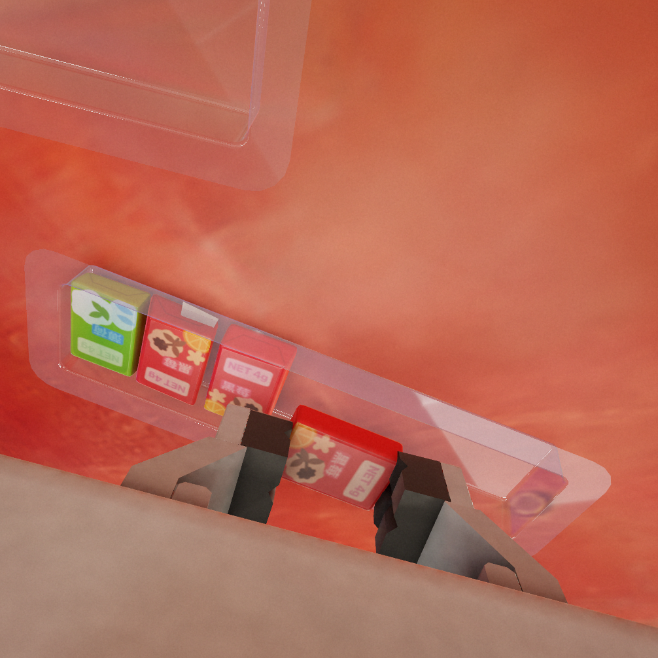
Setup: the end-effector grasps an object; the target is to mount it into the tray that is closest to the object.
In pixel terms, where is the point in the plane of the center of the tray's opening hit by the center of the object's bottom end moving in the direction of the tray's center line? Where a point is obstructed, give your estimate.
(342, 428)

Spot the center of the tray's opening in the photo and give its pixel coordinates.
(300, 421)

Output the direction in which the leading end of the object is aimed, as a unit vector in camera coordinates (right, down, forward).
[0.08, -0.51, 0.86]

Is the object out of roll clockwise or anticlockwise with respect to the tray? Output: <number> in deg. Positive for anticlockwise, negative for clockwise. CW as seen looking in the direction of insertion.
-5

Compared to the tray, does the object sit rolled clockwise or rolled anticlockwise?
Clockwise

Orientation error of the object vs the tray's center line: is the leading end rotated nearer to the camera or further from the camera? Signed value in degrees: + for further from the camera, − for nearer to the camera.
11

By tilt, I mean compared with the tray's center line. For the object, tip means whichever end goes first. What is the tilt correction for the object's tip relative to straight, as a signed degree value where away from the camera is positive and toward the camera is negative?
-11°

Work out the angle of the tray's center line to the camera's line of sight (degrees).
50

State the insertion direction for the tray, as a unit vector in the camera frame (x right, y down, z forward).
[0.23, -0.62, 0.75]

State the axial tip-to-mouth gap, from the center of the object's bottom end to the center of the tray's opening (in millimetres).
5.8

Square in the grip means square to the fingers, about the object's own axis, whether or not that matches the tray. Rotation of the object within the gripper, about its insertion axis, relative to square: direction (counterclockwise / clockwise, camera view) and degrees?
clockwise, 7°

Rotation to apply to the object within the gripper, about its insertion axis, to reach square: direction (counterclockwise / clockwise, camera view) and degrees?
counterclockwise, 7°

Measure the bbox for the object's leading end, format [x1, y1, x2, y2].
[272, 400, 404, 490]

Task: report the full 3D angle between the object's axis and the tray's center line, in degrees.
12
